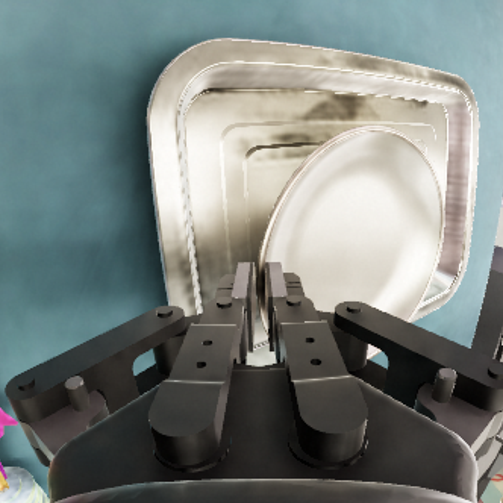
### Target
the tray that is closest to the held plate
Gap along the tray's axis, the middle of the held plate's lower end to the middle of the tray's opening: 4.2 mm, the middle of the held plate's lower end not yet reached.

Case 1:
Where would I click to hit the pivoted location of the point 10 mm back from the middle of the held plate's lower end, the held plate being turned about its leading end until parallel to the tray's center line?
x=366, y=255
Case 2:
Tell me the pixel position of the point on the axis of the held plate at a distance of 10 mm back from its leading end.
x=366, y=255
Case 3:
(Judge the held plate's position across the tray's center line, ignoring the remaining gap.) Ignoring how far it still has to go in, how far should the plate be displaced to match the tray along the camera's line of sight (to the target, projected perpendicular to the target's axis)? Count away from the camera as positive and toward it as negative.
+14 mm
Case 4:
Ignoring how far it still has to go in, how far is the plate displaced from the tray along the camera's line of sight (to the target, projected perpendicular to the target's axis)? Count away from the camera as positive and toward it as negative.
-14 mm
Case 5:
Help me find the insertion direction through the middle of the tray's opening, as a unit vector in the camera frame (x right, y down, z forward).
[-0.53, -0.26, 0.80]
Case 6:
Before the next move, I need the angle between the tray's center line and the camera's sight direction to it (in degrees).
49 degrees
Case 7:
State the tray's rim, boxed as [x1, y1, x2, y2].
[174, 64, 473, 399]
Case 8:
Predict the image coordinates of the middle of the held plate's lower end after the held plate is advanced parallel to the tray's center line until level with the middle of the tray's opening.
x=348, y=248
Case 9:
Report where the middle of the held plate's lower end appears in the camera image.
x=353, y=250
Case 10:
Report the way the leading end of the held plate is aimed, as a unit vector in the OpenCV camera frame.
[-0.52, -0.27, 0.81]
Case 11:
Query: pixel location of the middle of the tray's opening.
x=376, y=214
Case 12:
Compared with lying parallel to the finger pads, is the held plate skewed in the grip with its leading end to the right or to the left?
Left
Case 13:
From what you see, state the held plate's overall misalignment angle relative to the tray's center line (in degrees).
1 degree
